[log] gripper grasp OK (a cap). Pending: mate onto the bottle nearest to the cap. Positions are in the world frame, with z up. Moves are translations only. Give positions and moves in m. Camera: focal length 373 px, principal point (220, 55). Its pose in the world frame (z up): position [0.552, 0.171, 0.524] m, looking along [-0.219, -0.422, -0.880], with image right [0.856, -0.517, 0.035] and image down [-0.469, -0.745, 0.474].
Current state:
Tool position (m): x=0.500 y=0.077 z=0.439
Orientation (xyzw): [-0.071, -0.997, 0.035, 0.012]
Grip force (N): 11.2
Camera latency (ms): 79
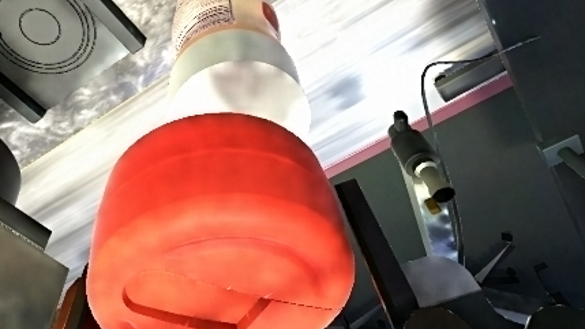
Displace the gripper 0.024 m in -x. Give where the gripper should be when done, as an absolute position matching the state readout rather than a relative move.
x=0.476 y=0.077 z=0.439

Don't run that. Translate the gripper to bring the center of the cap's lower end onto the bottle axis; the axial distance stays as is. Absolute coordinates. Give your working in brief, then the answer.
Now at x=0.500 y=0.077 z=0.439
Move by x=0.006 y=-0.011 z=0.000
x: 0.500 + 0.006 = 0.506
y: 0.077 - 0.011 = 0.066
z: 0.439 + 0.000 = 0.439
Answer: x=0.506 y=0.066 z=0.439
